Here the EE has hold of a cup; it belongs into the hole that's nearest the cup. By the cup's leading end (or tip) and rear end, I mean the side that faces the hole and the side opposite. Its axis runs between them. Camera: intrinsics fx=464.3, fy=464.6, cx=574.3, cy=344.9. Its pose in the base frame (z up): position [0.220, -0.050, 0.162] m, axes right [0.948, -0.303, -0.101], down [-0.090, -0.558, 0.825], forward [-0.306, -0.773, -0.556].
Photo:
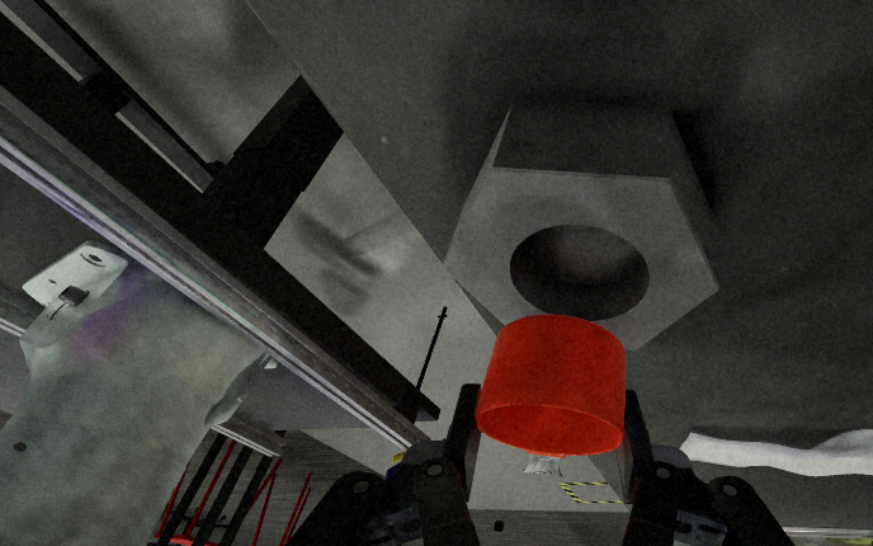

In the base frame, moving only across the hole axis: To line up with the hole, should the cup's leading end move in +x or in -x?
+x
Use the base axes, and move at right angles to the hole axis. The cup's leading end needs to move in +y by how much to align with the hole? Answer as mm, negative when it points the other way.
15
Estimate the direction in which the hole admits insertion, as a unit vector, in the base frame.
[0.00, 0.00, -1.00]
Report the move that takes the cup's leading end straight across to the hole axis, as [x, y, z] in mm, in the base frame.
[9.7, 14.6, 0.0]
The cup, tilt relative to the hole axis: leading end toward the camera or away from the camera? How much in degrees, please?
toward, 4°
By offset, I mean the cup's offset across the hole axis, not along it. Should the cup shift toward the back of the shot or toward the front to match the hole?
Toward the front
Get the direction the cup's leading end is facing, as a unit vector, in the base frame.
[0.03, 0.07, -1.00]
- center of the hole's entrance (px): x=578, y=278
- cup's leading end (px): x=561, y=346
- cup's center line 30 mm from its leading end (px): x=551, y=419
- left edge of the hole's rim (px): x=509, y=269
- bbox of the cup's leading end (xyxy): [498, 311, 624, 375]
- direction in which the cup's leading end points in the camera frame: [0.11, -0.87, 0.49]
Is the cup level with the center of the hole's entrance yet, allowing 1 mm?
no
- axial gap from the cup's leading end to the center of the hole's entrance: 21 mm
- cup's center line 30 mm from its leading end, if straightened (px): x=551, y=416
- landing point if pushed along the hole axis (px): x=567, y=305
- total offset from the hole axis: 18 mm
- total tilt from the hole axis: 4°
